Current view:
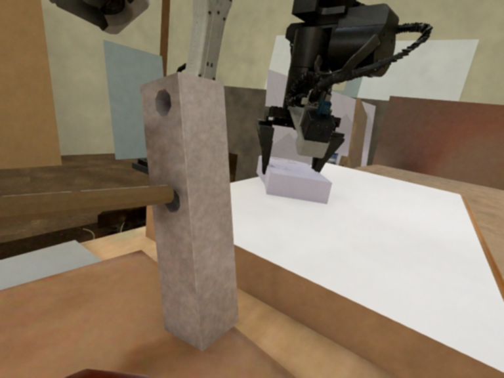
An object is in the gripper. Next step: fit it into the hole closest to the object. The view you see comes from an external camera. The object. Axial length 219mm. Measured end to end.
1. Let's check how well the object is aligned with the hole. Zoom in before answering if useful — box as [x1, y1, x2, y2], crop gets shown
[110, 150, 210, 250]
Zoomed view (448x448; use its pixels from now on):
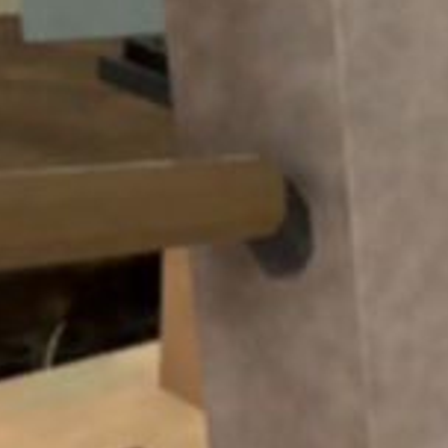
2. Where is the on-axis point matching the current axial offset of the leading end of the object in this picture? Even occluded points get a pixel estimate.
(247, 233)
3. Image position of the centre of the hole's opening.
(277, 226)
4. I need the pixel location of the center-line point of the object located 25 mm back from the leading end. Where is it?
(29, 217)
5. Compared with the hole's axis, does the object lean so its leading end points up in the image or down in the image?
down
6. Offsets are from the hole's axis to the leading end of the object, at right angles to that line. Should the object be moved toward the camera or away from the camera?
away from the camera
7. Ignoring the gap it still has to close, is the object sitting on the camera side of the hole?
Yes
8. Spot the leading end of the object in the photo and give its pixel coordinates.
(261, 195)
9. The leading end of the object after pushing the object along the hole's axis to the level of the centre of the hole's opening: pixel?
(291, 190)
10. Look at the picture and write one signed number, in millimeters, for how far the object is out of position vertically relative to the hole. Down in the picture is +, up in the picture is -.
-4 mm
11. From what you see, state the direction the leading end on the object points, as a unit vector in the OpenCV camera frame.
[0.62, -0.07, 0.78]
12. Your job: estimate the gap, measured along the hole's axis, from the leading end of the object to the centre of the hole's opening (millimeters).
4 mm
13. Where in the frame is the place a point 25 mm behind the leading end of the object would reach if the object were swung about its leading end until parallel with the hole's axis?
(32, 236)
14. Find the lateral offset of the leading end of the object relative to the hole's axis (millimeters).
5 mm
